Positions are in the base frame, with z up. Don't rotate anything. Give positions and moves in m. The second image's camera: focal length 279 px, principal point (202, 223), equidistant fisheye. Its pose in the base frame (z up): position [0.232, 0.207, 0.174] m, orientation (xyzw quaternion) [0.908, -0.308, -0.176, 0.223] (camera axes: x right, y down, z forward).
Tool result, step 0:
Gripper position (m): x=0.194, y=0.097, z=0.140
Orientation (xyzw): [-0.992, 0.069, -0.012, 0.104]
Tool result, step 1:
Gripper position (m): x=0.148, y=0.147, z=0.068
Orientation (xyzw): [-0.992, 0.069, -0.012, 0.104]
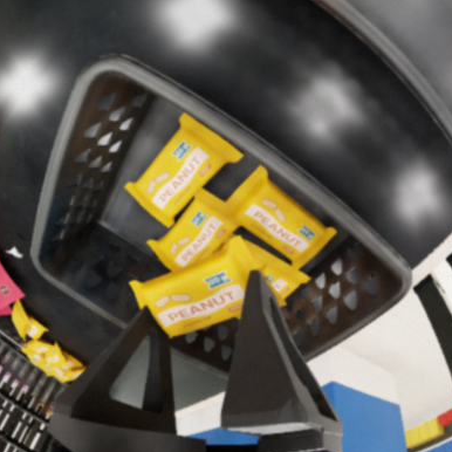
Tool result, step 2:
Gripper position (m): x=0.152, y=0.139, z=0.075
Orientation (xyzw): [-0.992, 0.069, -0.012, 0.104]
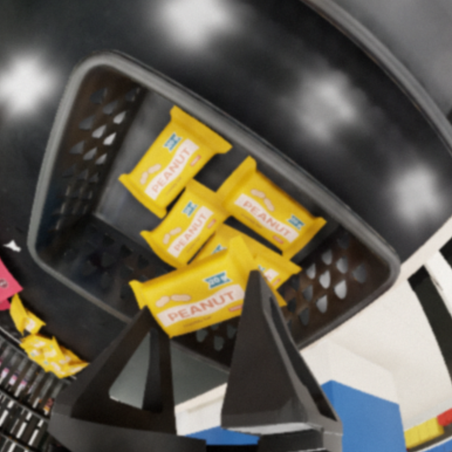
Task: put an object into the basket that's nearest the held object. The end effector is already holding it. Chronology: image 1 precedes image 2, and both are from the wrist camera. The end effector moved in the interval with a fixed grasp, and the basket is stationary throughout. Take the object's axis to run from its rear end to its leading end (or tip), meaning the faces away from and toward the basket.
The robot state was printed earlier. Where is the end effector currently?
x=0.152, y=0.139, z=0.075

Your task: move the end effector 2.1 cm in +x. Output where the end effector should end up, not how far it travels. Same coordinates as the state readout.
x=0.173, y=0.139, z=0.075
